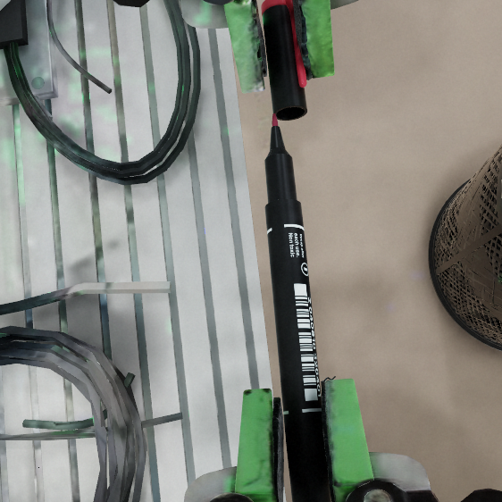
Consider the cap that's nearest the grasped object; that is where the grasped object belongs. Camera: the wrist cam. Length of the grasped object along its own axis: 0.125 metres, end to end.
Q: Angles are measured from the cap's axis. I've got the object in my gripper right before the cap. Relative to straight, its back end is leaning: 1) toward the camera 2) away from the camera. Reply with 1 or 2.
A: 1
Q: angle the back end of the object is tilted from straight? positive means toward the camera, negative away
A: +8°
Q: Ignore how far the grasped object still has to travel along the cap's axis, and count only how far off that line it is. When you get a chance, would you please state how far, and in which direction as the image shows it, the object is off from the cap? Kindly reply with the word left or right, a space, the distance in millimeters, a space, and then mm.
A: left 5 mm
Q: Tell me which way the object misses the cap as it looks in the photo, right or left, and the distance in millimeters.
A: Left, 5 millimeters
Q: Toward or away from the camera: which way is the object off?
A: Toward the camera
